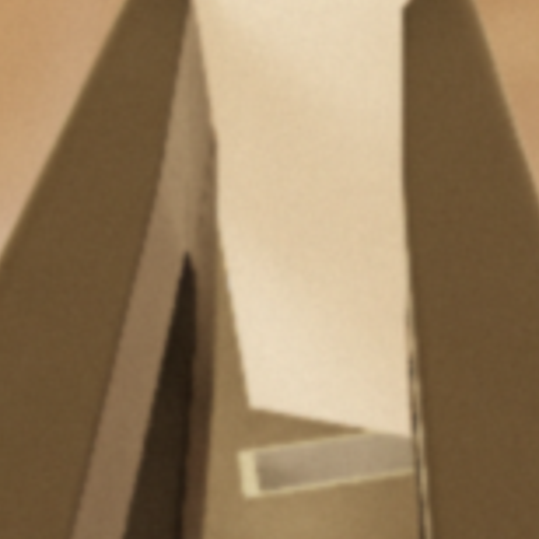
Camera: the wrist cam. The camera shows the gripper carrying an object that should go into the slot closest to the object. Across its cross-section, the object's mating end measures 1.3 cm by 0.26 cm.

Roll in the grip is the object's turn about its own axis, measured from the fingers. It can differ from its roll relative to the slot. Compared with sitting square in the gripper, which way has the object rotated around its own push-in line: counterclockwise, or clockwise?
It has rotated clockwise, by 11 degrees.
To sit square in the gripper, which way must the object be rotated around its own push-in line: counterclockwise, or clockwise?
It must be rotated counterclockwise, by 11 degrees.
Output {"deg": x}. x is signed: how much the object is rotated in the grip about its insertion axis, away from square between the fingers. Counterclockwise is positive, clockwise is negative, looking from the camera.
{"deg": -11}
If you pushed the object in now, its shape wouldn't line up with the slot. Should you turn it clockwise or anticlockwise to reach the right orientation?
Turn it anticlockwise.
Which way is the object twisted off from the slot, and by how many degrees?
Clockwise, 21°
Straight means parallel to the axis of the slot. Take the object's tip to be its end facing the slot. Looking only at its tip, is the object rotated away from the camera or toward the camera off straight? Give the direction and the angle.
Away from the camera, 6°
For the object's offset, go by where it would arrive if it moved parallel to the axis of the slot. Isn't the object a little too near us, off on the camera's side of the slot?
No
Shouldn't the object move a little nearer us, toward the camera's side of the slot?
Yes
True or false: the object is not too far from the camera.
False
